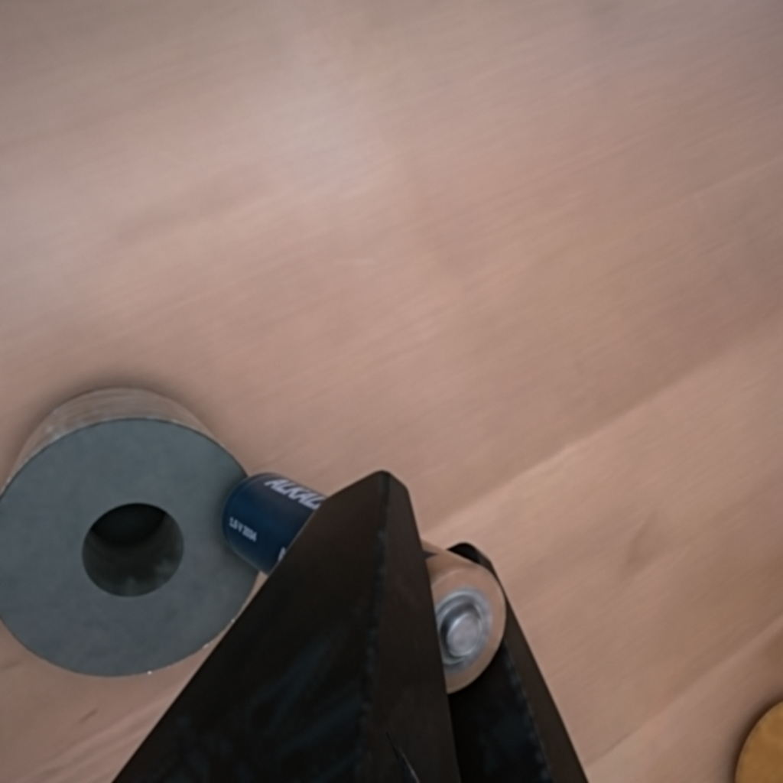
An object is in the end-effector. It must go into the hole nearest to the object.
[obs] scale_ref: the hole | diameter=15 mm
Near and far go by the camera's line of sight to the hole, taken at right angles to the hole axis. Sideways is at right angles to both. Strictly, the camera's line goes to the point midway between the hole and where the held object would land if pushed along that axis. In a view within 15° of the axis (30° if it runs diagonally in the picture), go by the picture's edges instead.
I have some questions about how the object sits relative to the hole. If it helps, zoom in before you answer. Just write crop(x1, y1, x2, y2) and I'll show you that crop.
crop(0, 290, 480, 770)
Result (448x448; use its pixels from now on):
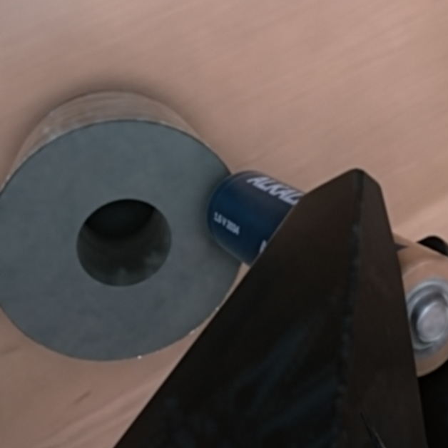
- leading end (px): (244, 209)
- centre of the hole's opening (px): (125, 242)
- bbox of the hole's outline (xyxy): [76, 198, 171, 286]
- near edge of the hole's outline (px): (105, 203)
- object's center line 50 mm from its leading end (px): (433, 321)
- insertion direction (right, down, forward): [-0.38, -0.10, 0.92]
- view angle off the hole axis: 18°
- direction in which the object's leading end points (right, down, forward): [-0.57, -0.11, 0.82]
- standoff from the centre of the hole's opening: 3.5 mm
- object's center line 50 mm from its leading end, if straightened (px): (347, 334)
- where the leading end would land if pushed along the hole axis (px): (240, 204)
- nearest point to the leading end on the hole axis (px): (126, 249)
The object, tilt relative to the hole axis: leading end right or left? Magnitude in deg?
left, 11°
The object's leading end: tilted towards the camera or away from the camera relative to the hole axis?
towards
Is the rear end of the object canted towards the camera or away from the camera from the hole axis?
away
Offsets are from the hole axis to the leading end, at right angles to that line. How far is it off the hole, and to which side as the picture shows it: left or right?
19.6 mm to the right
